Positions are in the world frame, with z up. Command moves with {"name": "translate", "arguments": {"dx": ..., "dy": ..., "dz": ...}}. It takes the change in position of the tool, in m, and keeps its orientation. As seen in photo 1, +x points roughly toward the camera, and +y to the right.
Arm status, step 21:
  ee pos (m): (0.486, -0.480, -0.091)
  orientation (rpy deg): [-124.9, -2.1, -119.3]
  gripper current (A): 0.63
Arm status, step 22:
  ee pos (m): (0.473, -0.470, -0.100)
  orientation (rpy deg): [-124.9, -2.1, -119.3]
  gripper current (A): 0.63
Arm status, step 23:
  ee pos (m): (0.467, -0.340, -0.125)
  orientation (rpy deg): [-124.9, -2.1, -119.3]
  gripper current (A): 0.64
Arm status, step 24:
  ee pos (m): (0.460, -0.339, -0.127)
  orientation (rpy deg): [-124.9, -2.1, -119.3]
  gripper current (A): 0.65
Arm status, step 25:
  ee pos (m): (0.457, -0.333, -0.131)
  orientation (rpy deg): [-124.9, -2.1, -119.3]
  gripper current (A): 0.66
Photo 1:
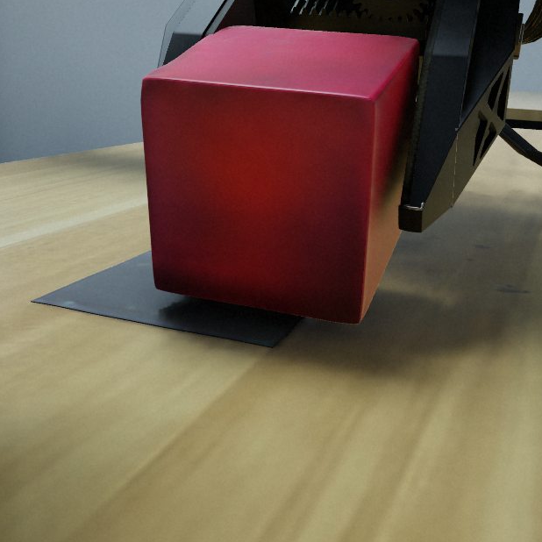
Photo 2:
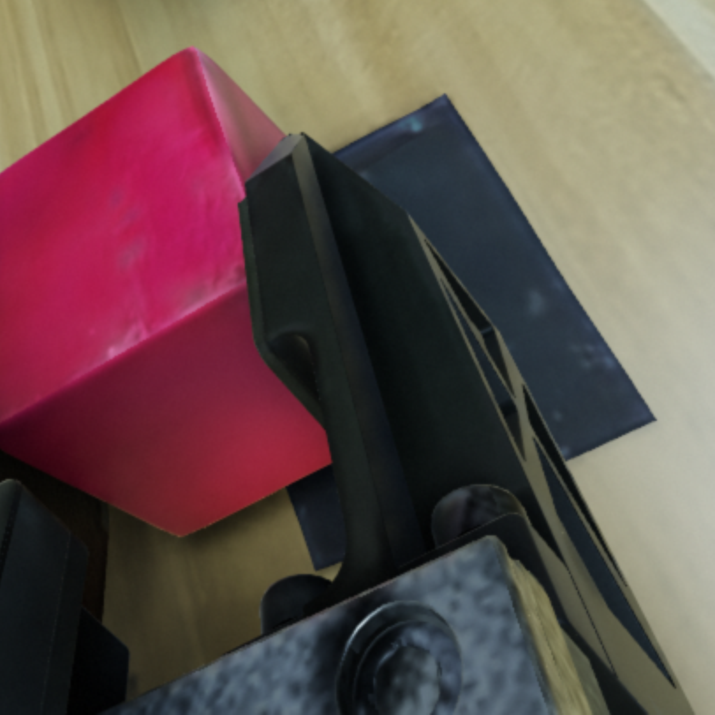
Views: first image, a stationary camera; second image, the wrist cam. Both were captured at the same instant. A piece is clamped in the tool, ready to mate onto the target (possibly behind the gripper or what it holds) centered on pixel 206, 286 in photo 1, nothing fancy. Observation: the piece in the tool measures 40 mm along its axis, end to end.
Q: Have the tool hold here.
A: {"name": "translate", "arguments": {"dx": 0.000, "dy": 0.000, "dz": 0.000}}

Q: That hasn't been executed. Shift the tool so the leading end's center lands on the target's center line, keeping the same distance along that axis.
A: {"name": "translate", "arguments": {"dx": -0.008, "dy": -0.015, "dz": 0.000}}

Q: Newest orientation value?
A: [-124.9, -2.1, -119.3]

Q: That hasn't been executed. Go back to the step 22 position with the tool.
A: {"name": "translate", "arguments": {"dx": 0.016, "dy": -0.137, "dz": 0.031}}
